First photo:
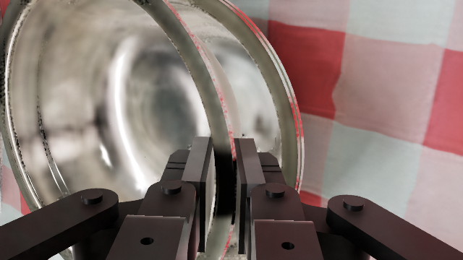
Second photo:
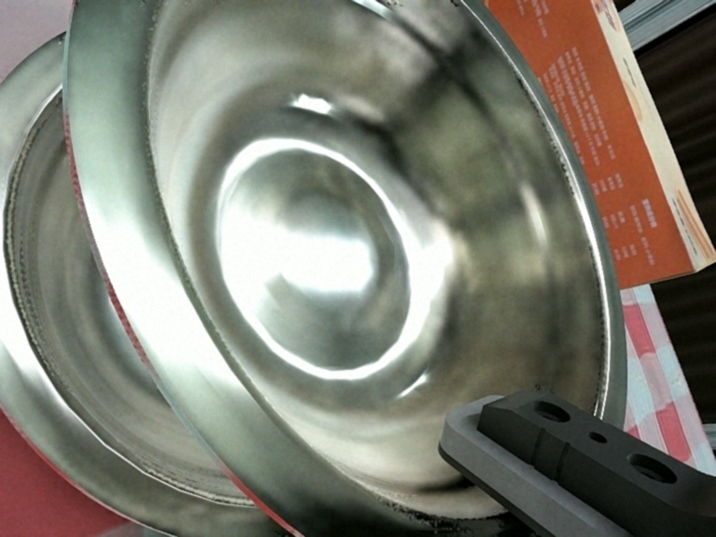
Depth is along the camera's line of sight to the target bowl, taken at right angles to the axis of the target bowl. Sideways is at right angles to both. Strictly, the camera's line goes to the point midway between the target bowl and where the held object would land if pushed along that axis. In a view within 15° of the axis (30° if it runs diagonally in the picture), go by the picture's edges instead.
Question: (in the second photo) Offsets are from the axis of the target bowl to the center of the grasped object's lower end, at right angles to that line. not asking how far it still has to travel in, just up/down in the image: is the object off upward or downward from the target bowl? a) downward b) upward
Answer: a
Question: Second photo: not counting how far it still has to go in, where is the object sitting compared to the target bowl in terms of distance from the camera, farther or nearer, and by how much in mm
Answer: farther, 6.6 mm
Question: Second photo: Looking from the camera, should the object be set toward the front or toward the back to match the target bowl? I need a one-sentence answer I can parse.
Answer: It should be set toward the front.
